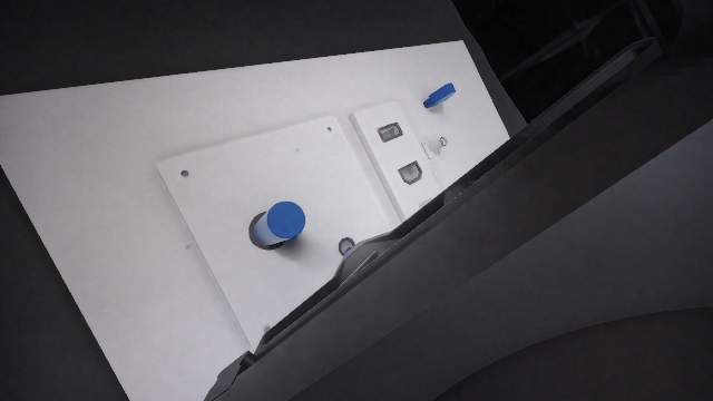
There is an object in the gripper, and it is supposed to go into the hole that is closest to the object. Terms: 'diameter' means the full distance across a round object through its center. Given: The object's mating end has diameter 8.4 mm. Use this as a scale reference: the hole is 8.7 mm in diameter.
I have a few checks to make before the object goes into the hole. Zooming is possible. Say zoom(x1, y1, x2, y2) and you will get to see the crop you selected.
zoom(280, 190, 400, 310)
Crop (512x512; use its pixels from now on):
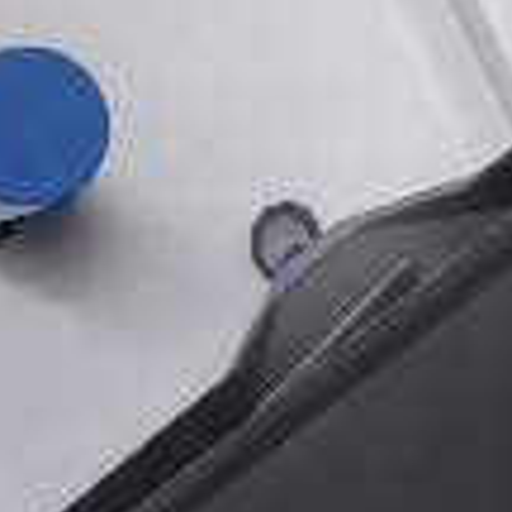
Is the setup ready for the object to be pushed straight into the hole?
No. Tilt the object's rear end 11° up in the image and 11° away from the camera, pivoting on its leading end. Move the object 0.0041 m up in the image and 0.0006 m away from the camera. Then slide it straight in.
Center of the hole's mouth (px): (287,244)
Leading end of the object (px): (301,271)
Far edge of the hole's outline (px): (313,242)
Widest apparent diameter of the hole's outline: 60 px
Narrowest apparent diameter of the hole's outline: 52 px
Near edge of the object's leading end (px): (273,273)
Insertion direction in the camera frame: [-0.47, 0.21, 0.85]
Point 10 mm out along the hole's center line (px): (318,240)
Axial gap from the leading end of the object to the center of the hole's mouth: 0.0051 m
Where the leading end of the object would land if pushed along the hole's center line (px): (286,272)
